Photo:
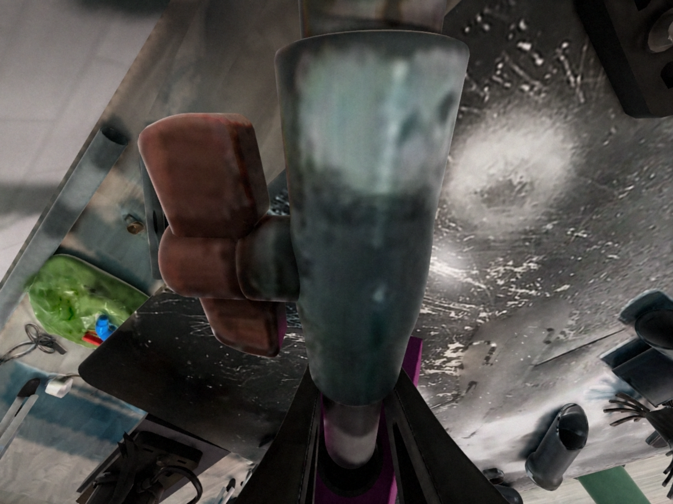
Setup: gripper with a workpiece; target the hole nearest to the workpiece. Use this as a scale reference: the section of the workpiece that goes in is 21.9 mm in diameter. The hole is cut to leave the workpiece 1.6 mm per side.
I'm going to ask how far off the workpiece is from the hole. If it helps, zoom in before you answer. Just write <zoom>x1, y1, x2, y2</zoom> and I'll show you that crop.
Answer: <zoom>210, 214, 500, 504</zoom>
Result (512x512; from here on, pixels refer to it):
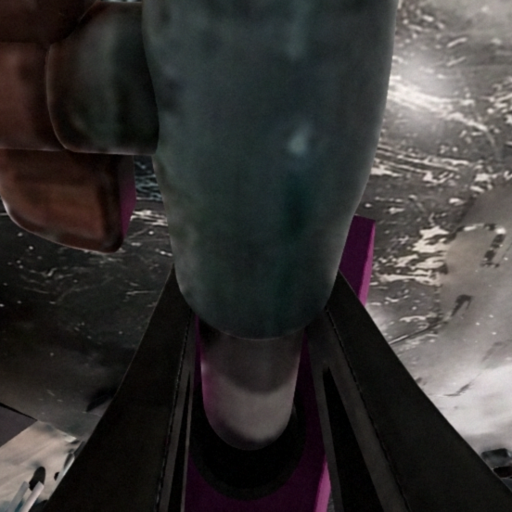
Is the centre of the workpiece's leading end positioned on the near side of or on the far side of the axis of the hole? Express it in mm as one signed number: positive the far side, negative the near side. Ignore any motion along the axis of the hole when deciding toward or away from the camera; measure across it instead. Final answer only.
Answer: 3.4
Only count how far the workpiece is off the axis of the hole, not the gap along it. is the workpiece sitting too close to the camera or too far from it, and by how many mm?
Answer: too far from the camera, 3.4 mm
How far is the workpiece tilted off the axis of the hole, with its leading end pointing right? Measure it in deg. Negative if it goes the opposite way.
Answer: -6
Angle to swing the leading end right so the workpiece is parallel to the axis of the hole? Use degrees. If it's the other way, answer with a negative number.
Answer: 6
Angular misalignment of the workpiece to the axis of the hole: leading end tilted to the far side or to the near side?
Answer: far side
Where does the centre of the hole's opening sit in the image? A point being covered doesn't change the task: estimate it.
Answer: (245, 419)
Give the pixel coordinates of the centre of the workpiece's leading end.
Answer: (247, 394)
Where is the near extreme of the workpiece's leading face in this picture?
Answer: (257, 450)
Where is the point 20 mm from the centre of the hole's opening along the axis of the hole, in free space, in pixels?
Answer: (237, 374)
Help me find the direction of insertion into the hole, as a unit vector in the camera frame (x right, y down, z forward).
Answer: [0.11, 0.88, 0.46]
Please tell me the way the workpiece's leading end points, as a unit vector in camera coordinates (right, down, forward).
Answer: [0.01, 0.87, 0.50]
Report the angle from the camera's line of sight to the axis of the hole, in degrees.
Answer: 23
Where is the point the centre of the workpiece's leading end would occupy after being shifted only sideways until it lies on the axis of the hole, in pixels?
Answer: (244, 411)
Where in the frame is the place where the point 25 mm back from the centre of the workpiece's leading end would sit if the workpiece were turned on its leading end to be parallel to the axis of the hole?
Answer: (237, 334)
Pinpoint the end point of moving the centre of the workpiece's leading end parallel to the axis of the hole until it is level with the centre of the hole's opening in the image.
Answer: (248, 401)
